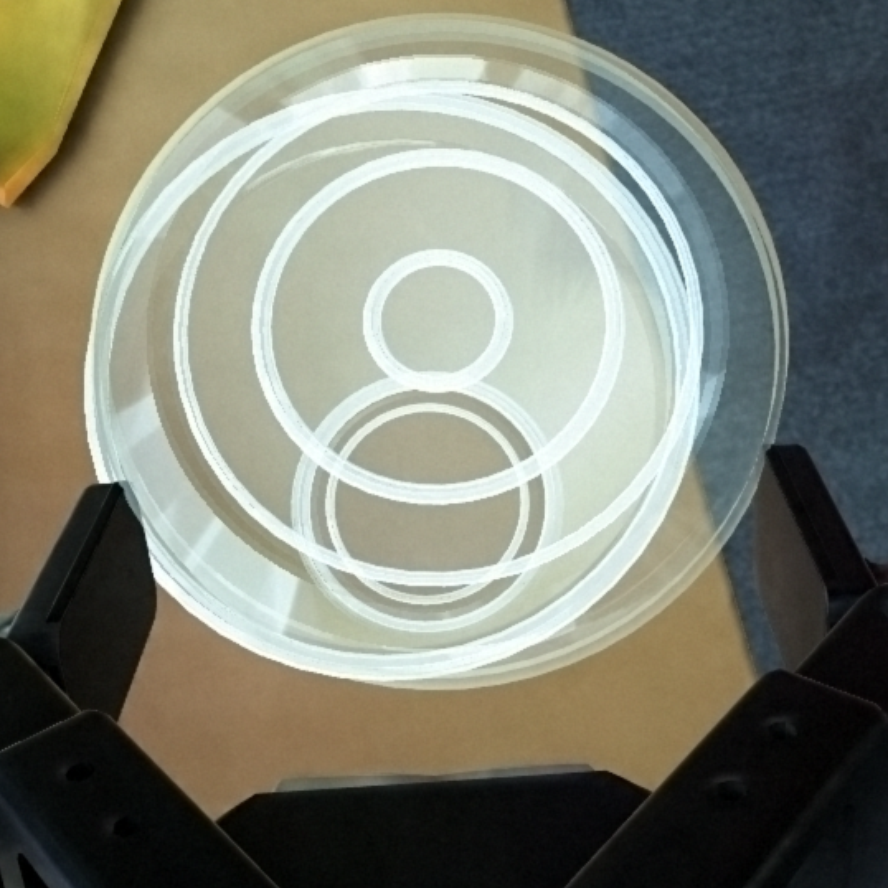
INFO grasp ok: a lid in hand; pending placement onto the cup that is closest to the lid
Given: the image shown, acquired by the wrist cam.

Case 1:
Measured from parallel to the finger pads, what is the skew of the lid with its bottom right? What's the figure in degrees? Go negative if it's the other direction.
0
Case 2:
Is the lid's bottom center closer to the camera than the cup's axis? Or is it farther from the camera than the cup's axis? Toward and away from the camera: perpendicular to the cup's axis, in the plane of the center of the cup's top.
Closer
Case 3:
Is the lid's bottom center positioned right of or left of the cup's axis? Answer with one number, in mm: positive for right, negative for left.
7.7
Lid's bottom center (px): (441, 337)
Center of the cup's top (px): (391, 361)
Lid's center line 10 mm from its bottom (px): (437, 314)
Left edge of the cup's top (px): (82, 419)
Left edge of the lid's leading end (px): (100, 402)
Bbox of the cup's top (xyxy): [83, 84, 700, 677]
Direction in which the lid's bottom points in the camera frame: [0.01, 0.27, 0.96]
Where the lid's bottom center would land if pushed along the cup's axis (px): (444, 363)
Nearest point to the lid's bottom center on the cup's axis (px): (385, 335)
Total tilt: 1°
